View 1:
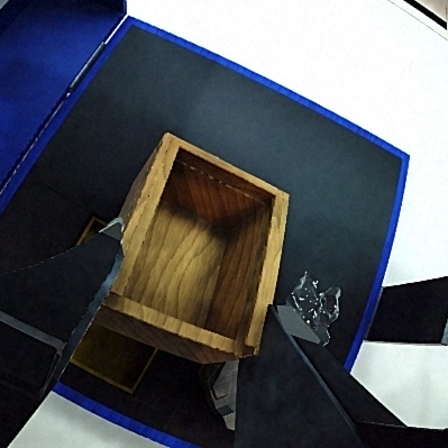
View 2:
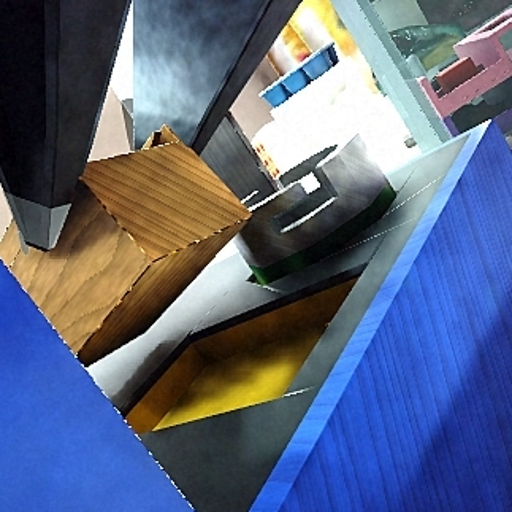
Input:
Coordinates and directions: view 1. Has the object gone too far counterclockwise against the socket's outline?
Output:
Yes
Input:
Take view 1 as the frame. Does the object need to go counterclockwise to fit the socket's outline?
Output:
No
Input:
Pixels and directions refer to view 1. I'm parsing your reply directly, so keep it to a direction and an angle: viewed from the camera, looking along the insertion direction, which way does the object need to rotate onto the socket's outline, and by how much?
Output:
clockwise 6°
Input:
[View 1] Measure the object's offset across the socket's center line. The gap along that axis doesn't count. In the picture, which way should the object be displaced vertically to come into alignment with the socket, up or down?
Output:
Down
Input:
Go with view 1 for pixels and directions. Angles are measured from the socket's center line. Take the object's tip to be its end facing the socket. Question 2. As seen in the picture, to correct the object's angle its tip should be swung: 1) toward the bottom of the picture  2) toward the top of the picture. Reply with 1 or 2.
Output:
2
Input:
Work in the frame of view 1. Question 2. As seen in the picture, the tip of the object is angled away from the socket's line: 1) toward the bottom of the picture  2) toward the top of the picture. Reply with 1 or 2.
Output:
1
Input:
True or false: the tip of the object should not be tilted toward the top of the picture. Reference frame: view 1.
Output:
False
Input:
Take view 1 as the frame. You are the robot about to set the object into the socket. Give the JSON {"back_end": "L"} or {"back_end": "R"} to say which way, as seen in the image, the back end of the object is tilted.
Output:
{"back_end": "R"}
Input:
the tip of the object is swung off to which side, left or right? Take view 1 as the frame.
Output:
left
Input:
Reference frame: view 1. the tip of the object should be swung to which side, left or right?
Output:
right
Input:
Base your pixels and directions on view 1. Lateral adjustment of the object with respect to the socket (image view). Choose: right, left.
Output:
Left
